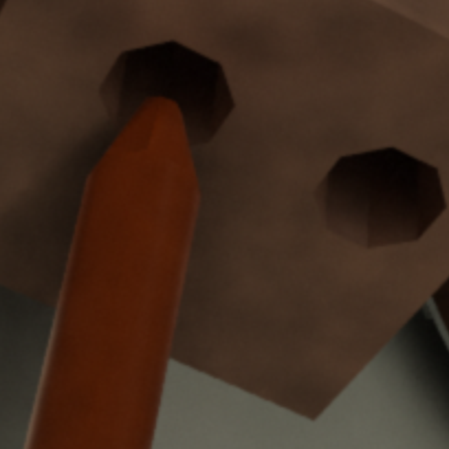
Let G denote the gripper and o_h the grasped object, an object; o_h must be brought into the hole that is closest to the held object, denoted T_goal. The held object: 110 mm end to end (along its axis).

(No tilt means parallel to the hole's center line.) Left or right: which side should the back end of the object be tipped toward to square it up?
Right

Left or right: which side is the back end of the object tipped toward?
Left

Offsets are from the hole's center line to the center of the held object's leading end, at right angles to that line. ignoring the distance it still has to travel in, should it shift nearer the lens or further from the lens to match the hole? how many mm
nearer the lens, 1 mm

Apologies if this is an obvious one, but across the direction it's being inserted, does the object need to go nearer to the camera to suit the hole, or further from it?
nearer

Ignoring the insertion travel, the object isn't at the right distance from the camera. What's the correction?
Bring it closer to the camera.

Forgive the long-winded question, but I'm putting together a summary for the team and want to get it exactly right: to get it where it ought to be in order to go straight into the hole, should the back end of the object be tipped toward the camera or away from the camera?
Toward
